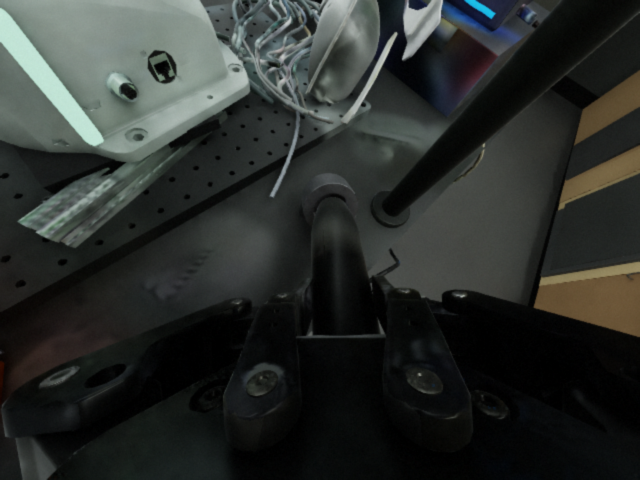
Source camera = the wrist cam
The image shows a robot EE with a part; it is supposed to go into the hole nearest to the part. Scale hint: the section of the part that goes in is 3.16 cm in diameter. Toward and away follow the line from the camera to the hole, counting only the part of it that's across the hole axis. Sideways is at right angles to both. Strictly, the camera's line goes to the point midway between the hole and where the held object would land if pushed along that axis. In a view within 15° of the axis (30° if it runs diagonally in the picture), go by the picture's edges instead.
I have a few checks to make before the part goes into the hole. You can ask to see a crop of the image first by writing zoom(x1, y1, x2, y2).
zoom(270, 160, 450, 340)
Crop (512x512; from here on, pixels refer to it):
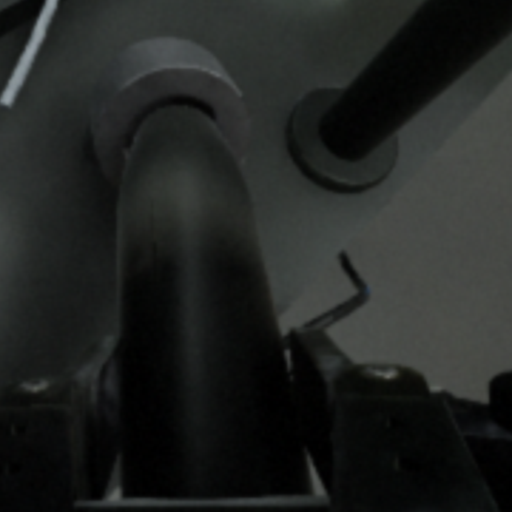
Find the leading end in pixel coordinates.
[175, 133]
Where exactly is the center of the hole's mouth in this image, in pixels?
[174, 142]
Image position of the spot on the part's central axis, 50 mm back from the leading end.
[189, 262]
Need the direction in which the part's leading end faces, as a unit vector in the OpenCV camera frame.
[-0.04, -0.79, 0.61]
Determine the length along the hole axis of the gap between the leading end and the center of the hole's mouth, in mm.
4.7 mm
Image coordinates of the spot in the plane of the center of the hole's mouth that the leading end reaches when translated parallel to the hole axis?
[173, 126]
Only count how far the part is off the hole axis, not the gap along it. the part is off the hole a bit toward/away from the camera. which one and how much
toward, 5.7 mm
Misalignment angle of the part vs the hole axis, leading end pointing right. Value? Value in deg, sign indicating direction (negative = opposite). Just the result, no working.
+10
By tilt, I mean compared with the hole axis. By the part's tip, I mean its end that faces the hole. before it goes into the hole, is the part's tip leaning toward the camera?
yes
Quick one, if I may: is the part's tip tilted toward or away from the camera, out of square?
Toward
